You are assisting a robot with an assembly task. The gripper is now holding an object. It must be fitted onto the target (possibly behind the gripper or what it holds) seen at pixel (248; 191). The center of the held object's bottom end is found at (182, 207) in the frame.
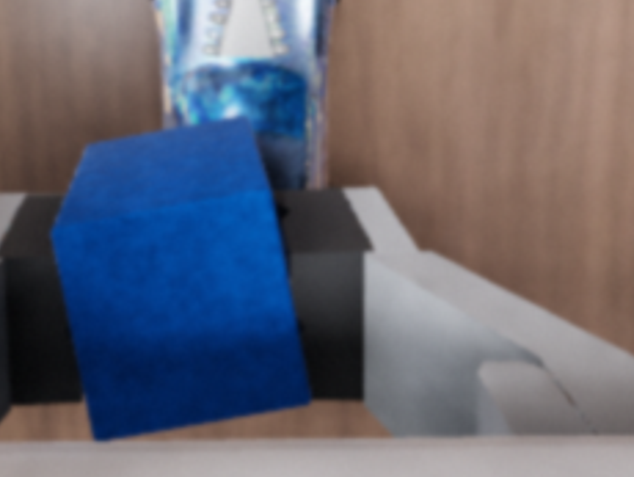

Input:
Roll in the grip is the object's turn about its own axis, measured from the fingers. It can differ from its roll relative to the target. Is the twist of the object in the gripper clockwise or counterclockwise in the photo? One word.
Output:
counterclockwise
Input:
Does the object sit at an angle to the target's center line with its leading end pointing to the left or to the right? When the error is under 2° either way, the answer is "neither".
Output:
left
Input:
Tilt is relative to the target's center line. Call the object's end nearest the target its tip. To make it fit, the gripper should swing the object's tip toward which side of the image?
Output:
Right
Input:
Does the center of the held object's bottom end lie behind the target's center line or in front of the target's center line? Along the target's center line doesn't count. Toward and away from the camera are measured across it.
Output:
in front
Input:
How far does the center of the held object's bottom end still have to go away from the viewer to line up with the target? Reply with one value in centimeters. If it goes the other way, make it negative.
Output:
0.16
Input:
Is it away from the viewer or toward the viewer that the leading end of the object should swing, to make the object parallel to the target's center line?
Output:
toward
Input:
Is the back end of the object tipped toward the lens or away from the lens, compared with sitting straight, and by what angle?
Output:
Toward the lens, 4°
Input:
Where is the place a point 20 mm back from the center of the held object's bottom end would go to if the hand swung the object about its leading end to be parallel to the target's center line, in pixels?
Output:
(172, 302)
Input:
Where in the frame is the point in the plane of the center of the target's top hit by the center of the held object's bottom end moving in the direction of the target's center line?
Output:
(184, 180)
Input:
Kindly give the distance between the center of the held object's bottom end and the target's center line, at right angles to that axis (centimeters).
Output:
1.05 cm
